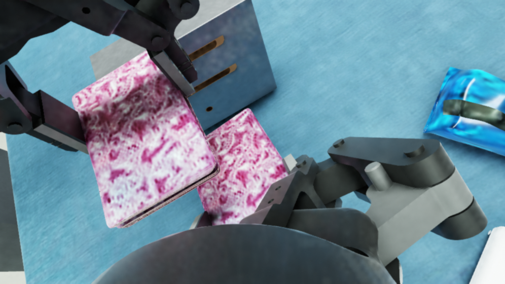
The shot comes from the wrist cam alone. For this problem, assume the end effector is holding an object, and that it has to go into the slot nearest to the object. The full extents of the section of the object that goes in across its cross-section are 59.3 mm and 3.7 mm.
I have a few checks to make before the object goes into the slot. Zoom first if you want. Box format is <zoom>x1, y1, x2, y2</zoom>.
<zoom>60, 50, 270, 260</zoom>
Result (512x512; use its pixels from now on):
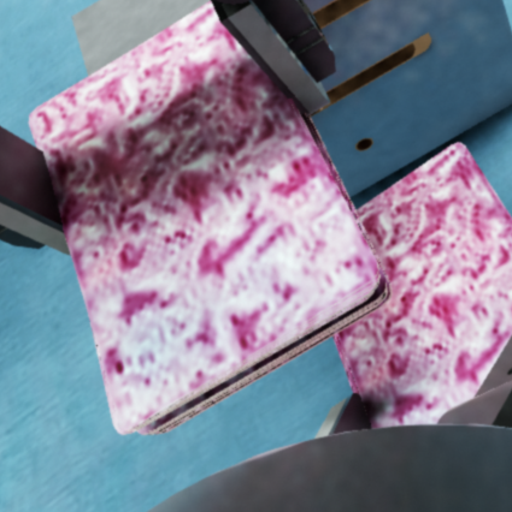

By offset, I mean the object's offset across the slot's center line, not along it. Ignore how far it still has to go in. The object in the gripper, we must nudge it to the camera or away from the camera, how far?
To the camera, 9.8 mm.

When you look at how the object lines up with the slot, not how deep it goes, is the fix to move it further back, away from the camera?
No

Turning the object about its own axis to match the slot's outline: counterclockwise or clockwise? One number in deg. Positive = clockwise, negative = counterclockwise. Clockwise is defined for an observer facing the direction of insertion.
5

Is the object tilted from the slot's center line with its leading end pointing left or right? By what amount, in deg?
right, 1°

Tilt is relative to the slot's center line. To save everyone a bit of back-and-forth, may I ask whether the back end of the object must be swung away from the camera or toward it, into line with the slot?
Away

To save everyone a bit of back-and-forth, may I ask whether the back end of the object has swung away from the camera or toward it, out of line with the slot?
Toward
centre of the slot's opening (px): (329, 98)
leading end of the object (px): (380, 197)
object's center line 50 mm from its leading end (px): (445, 328)
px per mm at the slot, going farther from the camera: 2.2
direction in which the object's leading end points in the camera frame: [-0.40, -0.69, 0.60]
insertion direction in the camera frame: [-0.44, -0.77, 0.46]
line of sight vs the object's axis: 48°
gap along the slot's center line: 34.2 mm
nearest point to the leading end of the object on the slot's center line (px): (371, 180)
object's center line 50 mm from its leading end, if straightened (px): (452, 339)
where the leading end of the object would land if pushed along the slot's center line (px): (339, 116)
